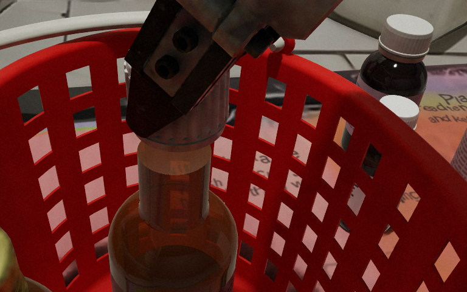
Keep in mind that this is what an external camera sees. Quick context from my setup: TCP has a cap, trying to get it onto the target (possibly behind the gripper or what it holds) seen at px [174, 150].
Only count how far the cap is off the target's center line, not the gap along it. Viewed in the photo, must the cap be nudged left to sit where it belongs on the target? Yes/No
Yes
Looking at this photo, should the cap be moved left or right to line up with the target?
It should be moved left.
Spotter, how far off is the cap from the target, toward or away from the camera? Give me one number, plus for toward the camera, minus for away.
-8.0 mm
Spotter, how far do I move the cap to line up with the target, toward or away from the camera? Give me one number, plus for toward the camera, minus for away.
+8.0 mm
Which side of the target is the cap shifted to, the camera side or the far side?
The far side, 8.0 mm.
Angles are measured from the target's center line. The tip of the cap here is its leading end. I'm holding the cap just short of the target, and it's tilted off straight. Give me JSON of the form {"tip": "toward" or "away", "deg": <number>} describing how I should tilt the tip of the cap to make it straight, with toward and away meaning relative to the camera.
{"tip": "toward", "deg": 2.7}
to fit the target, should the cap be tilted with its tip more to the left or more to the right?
left
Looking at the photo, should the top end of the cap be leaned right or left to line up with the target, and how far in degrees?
Right, 2.2°
